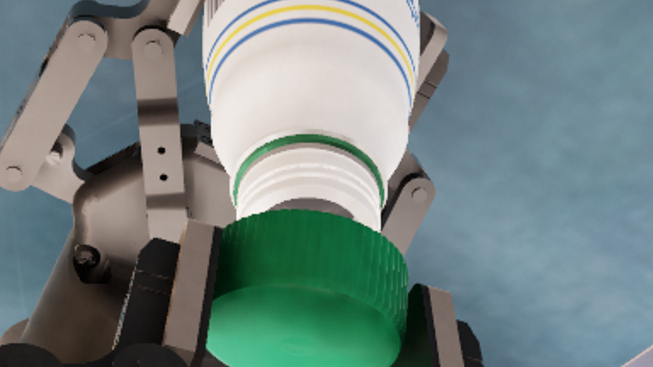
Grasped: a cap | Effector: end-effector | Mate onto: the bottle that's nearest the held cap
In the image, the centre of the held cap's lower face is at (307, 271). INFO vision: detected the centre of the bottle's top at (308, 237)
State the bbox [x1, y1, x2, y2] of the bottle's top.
[237, 185, 378, 284]
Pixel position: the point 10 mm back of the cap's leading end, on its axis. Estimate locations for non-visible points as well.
(302, 312)
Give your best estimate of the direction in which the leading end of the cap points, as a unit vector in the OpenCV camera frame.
[0.07, -0.83, 0.55]
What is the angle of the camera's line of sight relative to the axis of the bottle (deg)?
45.3°
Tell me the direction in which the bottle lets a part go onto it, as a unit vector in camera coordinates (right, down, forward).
[-0.02, -0.74, 0.67]
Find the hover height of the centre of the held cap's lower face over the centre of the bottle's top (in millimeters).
29.4 mm
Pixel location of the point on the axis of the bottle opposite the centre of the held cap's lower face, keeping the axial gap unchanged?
(306, 331)
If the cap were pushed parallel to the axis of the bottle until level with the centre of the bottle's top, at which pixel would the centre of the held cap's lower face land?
(309, 175)
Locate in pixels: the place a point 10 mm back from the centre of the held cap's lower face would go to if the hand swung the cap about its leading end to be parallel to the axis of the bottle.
(306, 308)
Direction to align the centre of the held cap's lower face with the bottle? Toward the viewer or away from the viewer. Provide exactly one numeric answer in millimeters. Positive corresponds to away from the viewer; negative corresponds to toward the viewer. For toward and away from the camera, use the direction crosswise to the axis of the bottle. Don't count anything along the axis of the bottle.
19.8
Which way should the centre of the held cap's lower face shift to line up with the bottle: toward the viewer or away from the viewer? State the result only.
Away
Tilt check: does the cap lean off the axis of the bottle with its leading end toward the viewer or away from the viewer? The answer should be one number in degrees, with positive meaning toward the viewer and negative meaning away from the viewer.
8.9
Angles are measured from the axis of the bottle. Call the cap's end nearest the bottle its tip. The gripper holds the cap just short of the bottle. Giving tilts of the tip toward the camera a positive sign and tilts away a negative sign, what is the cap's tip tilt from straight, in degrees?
+8.9°
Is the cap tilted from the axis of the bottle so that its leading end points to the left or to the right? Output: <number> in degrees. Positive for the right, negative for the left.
4.9
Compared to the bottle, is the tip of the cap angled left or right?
Right.
